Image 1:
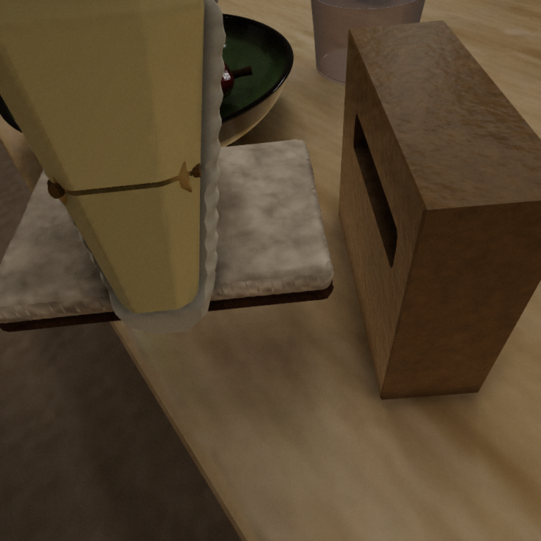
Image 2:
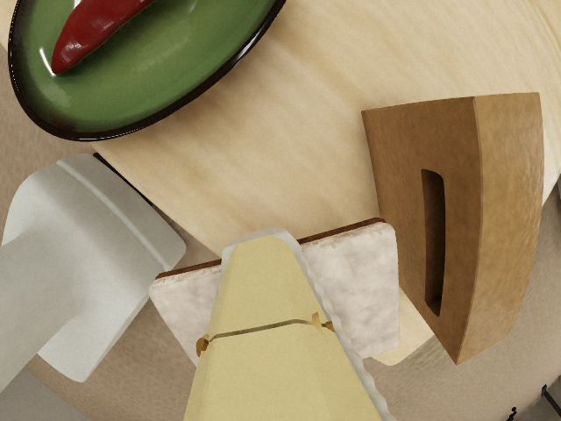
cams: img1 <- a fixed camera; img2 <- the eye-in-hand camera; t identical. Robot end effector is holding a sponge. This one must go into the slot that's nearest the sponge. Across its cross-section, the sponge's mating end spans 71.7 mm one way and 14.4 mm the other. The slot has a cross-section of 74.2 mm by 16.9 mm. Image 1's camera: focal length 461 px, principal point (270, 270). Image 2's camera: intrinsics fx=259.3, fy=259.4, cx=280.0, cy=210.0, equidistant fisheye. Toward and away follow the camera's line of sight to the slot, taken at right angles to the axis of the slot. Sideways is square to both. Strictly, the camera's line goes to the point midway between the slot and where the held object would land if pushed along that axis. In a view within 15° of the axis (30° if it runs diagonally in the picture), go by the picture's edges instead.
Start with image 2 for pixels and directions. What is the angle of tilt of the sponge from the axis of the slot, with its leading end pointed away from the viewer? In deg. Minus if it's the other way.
-1
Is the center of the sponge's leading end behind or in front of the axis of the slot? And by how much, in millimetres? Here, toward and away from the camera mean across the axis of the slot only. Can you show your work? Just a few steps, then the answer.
Image 2: leading end at (397, 289), slot at (434, 251)
Image 1: leading end at (320, 208), slot at (371, 181)
Let g be the gap along the axis, d the offset away from image 2's camera, and s the offset downward in image 2
s ≈ 10.2 mm
In image 2 it looks 21.6 mm out along the axis: 0.88 g + 0.47 d - 0.02 s = 21.6
In image 1 it looks 7.7 mm across the axis (down is positive): 1.0 d - 0.03 s = 7.7
Solving: g = 20.5 mm, d = 8.0 mm
Final answer: Behind, 8.0 mm
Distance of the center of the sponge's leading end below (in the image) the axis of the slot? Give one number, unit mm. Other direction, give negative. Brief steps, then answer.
Leading end at (397, 289), slot at (434, 251)
Gap along the axis ≈ 20.5 mm
Pushed straight in, it lands at (434, 274)
Its miss has a component of 21.7 px toward the bottom of the picture
Scale that way ≈ 2.12 px/mm
Offset = 21.7 / 2.12 = 10.2 mm
Final answer: +10.2
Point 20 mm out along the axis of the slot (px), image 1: (317, 186)
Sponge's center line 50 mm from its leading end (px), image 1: (178, 224)
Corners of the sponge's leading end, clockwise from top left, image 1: (307, 138), (337, 267), (336, 296), (308, 166)
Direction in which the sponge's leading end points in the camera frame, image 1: [0.99, -0.11, -0.02]
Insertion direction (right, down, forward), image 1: [1.00, -0.08, -0.02]
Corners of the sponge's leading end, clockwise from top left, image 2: (384, 215), (398, 227), (402, 345), (394, 328)
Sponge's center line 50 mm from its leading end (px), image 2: (291, 320)
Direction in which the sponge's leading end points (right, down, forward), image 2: [0.96, -0.27, -0.06]
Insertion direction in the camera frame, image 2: [0.97, -0.26, -0.04]
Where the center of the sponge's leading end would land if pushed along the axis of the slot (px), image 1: (379, 203)
